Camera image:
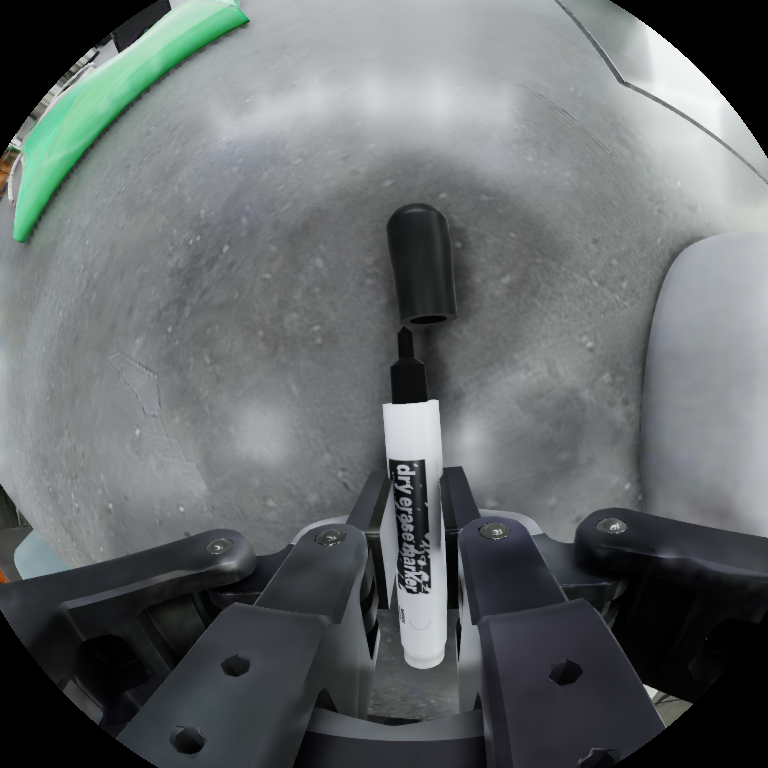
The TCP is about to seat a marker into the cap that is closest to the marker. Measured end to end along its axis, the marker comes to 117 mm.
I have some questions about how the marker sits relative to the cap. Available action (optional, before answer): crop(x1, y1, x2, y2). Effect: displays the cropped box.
crop(350, 280, 500, 430)
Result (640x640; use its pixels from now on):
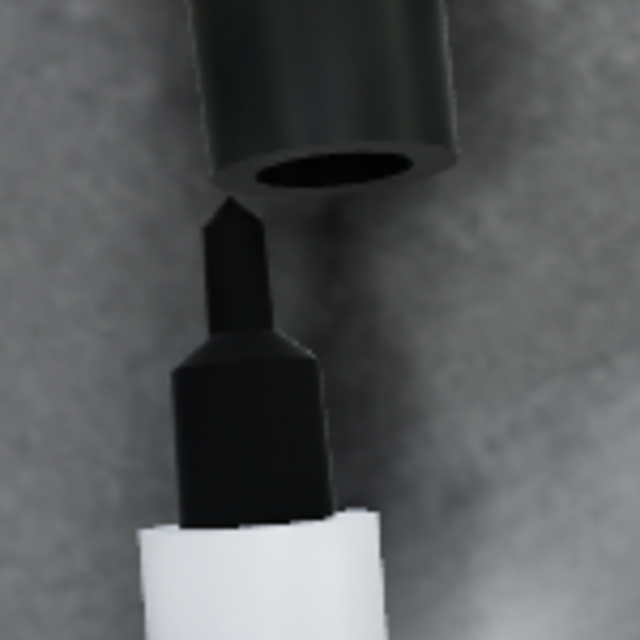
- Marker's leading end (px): x=229, y=195
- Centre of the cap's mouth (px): x=334, y=170
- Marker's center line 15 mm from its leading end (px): x=250, y=428
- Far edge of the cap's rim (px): x=332, y=186
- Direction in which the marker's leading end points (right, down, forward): [-0.08, -1.00, 0.01]
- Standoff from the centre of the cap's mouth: 1 mm
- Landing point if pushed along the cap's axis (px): x=227, y=174
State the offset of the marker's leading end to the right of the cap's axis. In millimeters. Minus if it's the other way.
-7
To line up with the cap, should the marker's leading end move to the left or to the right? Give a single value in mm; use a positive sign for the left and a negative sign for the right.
-7
